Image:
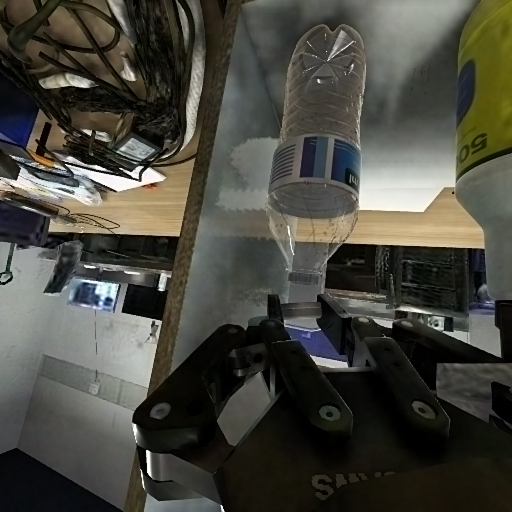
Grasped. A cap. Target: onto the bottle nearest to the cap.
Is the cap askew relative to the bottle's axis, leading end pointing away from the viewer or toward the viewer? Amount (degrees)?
1 degree away
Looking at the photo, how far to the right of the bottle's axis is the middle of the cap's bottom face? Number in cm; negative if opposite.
-0.04
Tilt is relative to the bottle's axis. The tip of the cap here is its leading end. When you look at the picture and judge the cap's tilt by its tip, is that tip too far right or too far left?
The tip is too far left.
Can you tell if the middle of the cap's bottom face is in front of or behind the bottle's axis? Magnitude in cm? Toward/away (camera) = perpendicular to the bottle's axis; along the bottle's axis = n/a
Hard to tell from this view: probably between 3.70 cm in front and 0.90 cm in front. I'd look again from closer, or from another side.
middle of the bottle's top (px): (302, 283)
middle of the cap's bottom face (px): (299, 303)
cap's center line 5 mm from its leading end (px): (300, 311)
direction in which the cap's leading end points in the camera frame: [-0.05, -0.97, 0.23]
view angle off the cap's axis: 88 degrees
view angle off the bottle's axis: 84 degrees
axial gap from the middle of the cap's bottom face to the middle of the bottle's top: 1.42 cm
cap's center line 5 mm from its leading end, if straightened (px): (298, 311)
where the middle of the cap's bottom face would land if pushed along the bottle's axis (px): (301, 281)
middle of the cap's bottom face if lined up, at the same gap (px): (300, 303)
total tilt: 11 degrees
